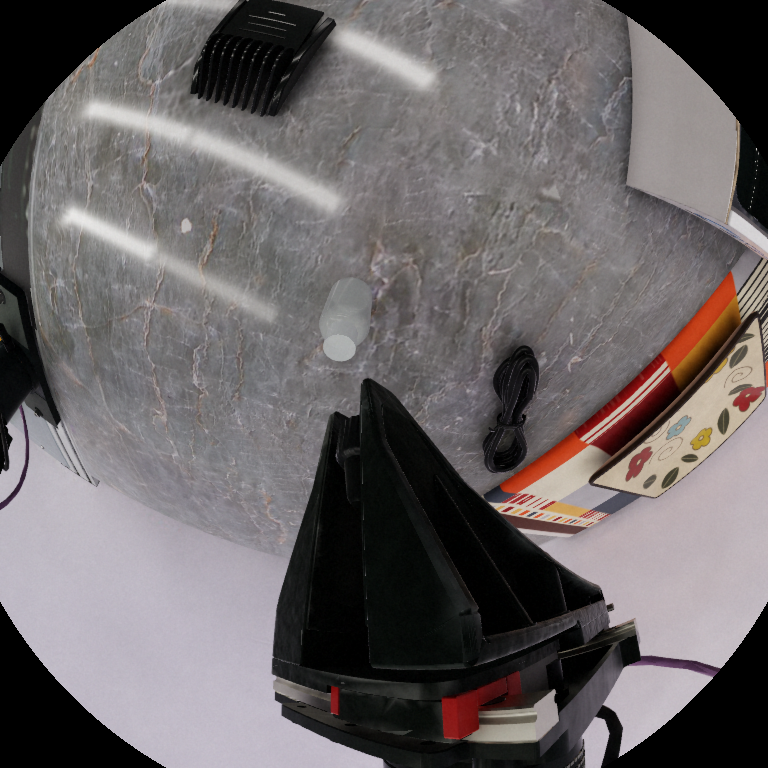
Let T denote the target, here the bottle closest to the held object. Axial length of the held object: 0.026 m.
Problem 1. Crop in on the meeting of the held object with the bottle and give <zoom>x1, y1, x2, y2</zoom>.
<zoom>270, 230, 530, 490</zoom>
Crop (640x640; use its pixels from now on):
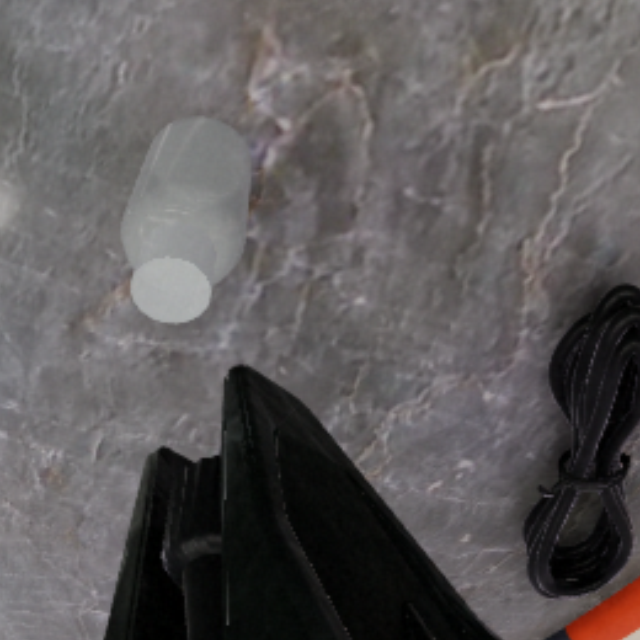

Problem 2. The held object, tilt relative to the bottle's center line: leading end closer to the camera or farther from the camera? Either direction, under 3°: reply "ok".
ok

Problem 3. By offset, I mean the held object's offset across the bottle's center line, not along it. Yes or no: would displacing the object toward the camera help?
Yes
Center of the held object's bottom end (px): [230, 494]
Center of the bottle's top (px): [170, 291]
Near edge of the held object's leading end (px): [238, 454]
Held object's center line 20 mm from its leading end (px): [222, 631]
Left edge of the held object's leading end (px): [170, 487]
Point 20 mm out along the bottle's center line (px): [150, 385]
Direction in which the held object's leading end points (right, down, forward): [0.00, -0.66, 0.75]
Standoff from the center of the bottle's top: 27 mm
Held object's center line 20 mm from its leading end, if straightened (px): [221, 632]
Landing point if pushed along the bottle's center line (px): [240, 357]
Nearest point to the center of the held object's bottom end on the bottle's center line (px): [143, 424]
